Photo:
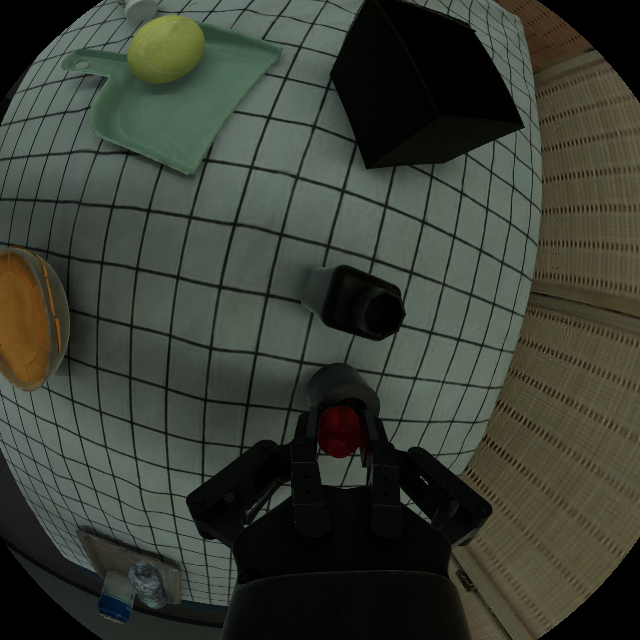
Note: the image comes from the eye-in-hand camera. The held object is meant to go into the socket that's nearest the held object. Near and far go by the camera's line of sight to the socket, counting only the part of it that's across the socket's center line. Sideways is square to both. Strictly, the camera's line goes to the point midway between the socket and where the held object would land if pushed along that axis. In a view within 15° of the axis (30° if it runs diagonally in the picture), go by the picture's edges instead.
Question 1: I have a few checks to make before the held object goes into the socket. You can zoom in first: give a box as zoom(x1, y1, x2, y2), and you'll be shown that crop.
zoom(270, 350, 390, 470)
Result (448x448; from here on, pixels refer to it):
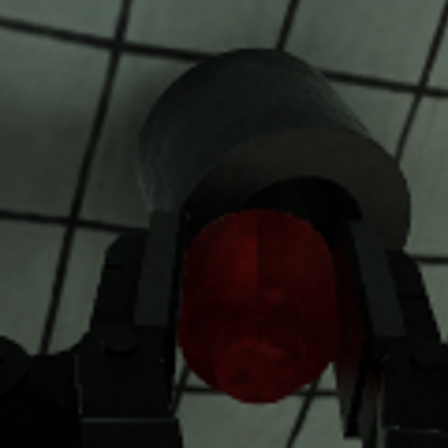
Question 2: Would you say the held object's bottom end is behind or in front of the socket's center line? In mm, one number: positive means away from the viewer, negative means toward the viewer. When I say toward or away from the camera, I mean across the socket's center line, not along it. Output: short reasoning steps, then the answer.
Leading end at [257, 268], socket at [294, 240]
Gap along the axis ≈ 9.9 mm
Pushed straight in, it lands at [244, 241]
Its miss has a component of 21.4 px toward the viewer
Scale that way ≈ 4.01 px/mm
Offset = 21.4 / 4.01 = 5.3 mm
Final answer: -5.3
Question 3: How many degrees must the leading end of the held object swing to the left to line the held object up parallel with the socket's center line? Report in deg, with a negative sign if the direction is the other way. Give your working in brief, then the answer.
Leading end at [257, 268]
30 mm back along its center line: [260, 376]
If it were straight, that would be at [304, 365]
The difference has a component of 43.6 px to the left
At about 6.14 px/mm, that's 43.6 / 6.14 = 7.1 mm
Its back end leans asin(7.1 / 30) = 14° that way, so its leading end points to the right
Final answer: 14
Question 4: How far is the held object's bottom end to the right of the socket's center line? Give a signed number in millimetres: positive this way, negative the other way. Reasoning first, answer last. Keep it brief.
Leading end at [257, 268], socket at [294, 240]
Gap along the axis ≈ 9.9 mm
Pushed straight in, it lands at [244, 241]
Its miss has a component of 44.7 px to the left
Scale that way ≈ 5.06 px/mm
Offset = 44.7 / 5.06 = 8.8 mm
Final answer: -8.8
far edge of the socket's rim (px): [319, 289]
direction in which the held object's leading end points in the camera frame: [0.04, -0.26, 0.96]
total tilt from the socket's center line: 14 degrees
